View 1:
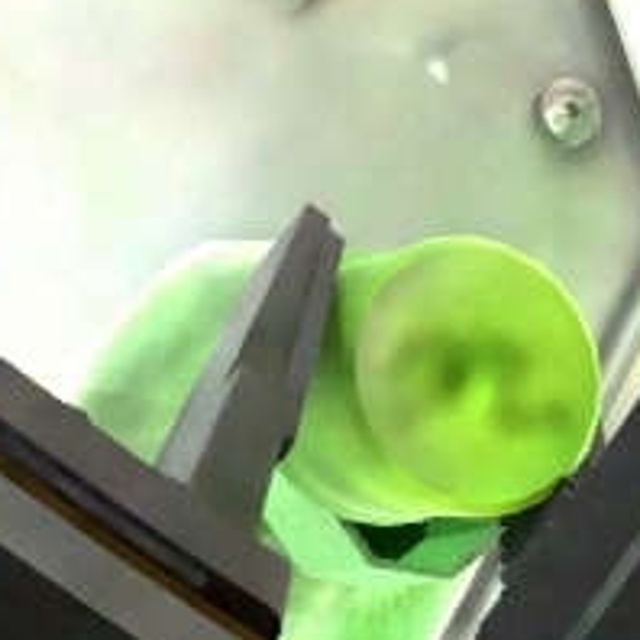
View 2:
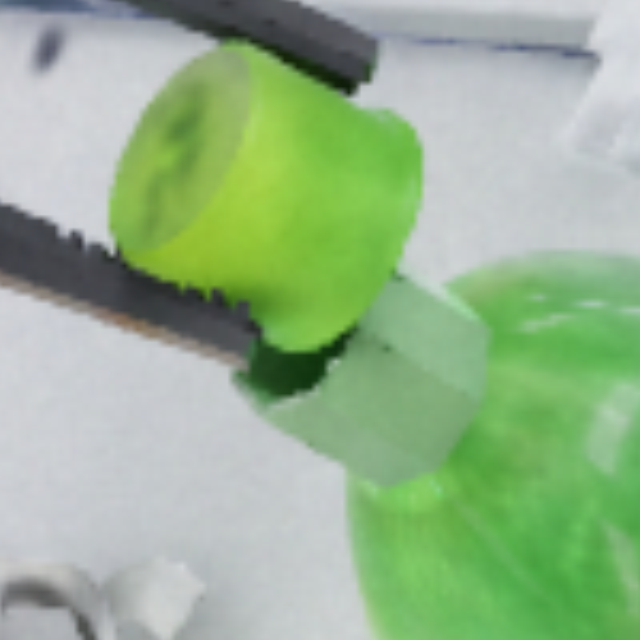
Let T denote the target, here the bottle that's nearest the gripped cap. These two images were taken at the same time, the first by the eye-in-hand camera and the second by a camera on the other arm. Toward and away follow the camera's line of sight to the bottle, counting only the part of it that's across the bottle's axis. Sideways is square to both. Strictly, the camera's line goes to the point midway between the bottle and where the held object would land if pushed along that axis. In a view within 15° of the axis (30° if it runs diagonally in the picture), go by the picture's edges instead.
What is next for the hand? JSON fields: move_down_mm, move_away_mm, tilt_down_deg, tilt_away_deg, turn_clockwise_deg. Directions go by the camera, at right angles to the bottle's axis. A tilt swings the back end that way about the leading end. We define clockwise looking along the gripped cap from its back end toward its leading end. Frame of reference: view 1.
{"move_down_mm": 12.8, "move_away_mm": 3.9, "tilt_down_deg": -1, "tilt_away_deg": 1, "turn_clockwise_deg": 0}
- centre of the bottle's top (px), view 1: x=424, y=471
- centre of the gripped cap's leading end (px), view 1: x=377, y=389
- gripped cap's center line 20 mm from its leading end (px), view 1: x=433, y=368
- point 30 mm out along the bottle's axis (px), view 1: x=520, y=446
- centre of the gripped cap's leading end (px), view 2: x=339, y=232
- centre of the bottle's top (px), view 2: x=299, y=317
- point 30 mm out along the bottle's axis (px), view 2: x=167, y=236
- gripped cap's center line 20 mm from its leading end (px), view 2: x=251, y=176
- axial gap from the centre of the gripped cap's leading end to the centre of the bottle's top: 3 mm
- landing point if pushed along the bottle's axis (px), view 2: x=352, y=241
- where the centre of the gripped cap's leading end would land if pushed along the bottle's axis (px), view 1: x=369, y=392
